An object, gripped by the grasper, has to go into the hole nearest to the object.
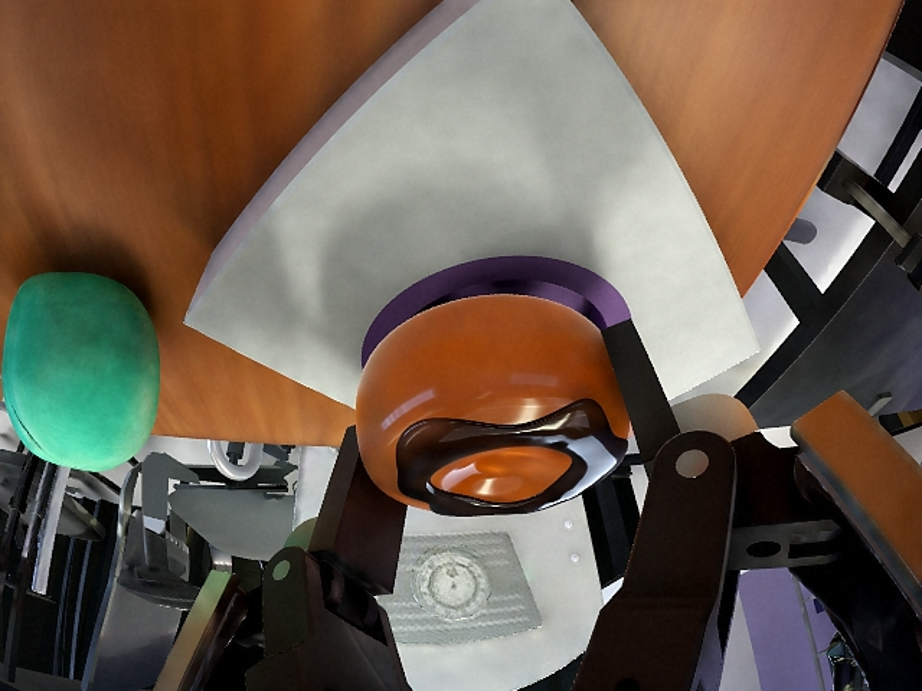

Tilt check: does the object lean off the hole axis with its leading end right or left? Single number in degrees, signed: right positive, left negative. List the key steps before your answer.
Leading end at [487, 379]
20 mm back along its center line: [498, 453]
If it were straight, that would be at [498, 454]
The difference has a component of 0.1 px left
At about 4.66 px/mm, that's 0.1 / 4.66 = 0.0 mm
Its rear end leans asin(0.0 / 20) = 0° that way
So: 0
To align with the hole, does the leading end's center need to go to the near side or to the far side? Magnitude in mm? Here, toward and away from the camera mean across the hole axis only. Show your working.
Leading end at [487, 379], hole at [500, 363]
Gap along the axis ≈ 13.5 mm
Pushed straight in, it lands at [481, 336]
Its miss has a component of 29.3 px to the near side
Scale that way ≈ 2.34 px/mm
Offset = 29.3 / 2.34 = 12.5 mm
So: far side, 12.5 mm
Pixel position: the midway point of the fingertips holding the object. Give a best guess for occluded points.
[495, 395]
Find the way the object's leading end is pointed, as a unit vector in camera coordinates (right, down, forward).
[-0.08, -0.76, 0.65]
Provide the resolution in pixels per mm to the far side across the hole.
2.2
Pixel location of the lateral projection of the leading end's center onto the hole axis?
[507, 403]
